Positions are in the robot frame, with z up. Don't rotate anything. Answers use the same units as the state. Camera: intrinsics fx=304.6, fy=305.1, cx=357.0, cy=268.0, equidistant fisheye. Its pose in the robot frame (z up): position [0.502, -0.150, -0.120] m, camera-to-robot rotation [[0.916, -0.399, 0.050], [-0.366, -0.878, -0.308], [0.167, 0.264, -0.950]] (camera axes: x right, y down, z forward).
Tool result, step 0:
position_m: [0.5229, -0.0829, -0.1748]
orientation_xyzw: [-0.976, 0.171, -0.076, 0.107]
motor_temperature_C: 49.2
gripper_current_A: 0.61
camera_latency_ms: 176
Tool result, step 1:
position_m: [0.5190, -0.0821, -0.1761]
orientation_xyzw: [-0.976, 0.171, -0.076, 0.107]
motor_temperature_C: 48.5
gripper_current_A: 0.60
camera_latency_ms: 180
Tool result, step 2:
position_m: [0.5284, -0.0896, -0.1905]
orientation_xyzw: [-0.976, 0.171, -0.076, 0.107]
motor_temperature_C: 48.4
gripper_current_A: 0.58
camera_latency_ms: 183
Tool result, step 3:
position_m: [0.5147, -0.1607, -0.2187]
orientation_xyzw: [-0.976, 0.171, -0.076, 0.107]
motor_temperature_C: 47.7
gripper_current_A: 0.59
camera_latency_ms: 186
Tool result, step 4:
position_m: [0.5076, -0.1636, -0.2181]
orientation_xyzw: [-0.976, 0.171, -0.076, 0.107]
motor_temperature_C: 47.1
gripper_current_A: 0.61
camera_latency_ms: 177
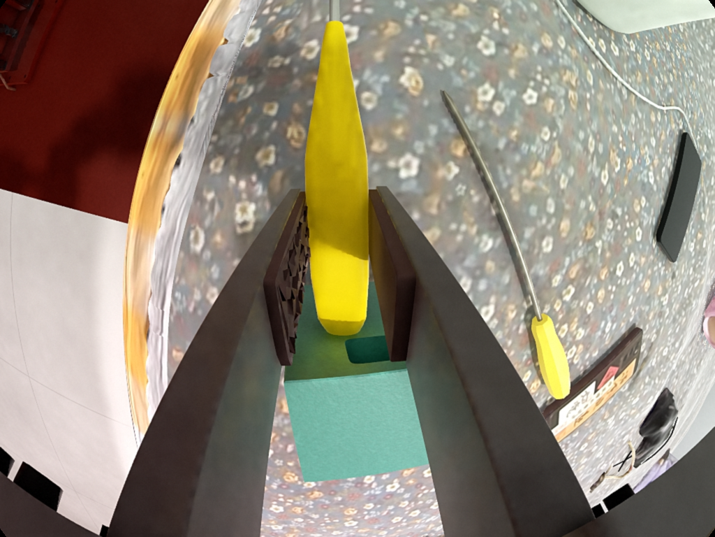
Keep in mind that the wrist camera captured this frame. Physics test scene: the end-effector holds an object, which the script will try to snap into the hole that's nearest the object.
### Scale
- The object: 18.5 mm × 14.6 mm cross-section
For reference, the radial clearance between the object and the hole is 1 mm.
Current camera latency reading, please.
177 ms

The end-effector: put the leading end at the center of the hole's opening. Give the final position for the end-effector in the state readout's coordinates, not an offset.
[0.5158, -0.1685, -0.2034]
